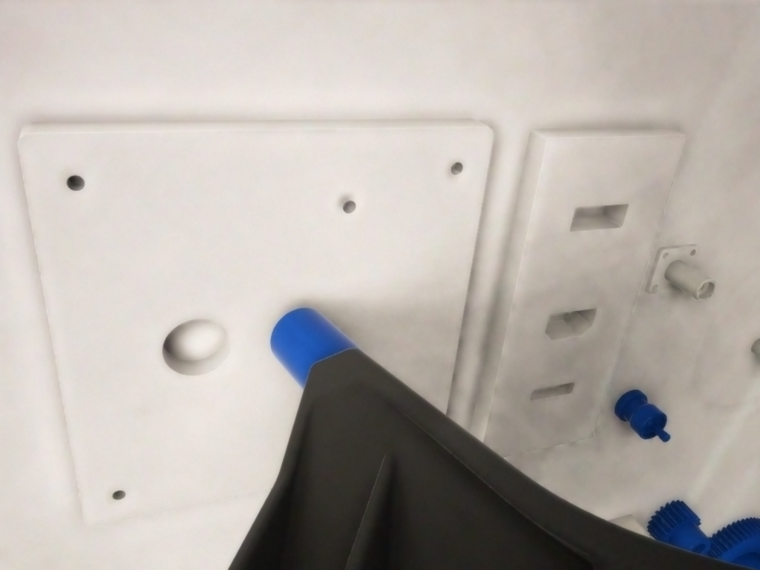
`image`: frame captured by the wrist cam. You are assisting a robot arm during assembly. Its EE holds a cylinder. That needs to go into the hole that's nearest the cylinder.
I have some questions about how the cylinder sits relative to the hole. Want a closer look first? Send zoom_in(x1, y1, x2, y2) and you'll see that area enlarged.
zoom_in(110, 140, 460, 490)
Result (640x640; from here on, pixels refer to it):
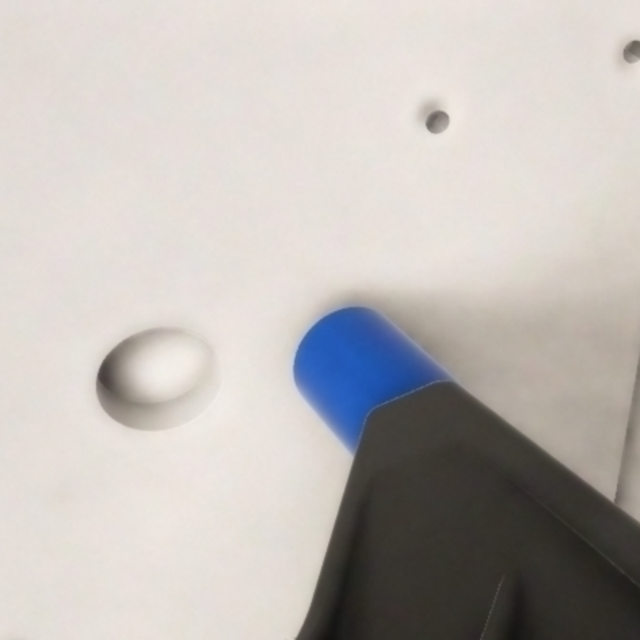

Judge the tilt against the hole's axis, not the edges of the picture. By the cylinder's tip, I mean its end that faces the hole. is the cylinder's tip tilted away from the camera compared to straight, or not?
yes

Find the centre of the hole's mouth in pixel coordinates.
(160, 381)

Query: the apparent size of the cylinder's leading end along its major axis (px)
116 px

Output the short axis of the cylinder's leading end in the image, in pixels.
95 px

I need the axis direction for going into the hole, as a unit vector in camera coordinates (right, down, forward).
[-0.36, -0.47, 0.81]

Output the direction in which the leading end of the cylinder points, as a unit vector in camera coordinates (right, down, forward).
[-0.49, -0.33, 0.81]

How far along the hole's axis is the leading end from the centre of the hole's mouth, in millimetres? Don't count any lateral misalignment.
10 mm

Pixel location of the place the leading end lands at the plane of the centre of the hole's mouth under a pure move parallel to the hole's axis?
(329, 323)
